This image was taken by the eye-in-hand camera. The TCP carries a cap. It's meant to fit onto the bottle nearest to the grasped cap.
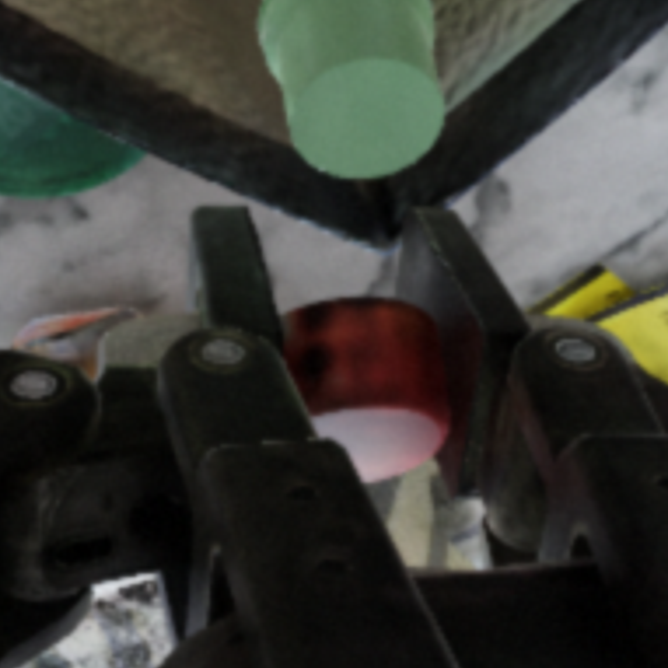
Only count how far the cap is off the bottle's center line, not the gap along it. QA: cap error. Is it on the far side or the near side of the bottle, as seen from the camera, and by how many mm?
Far side, 3.8 mm
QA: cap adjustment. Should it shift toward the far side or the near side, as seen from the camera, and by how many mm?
Near side, 3.8 mm
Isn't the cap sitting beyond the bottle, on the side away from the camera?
Yes
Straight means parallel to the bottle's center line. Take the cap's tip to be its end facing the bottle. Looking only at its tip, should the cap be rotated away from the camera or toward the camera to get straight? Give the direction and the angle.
Away from the camera, 11°
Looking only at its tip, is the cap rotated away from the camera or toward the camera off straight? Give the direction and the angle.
Toward the camera, 11°
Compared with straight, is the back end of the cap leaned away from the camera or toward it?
Away from the camera
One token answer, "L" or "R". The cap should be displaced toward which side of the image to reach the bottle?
R
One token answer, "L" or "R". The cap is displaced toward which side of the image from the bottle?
L
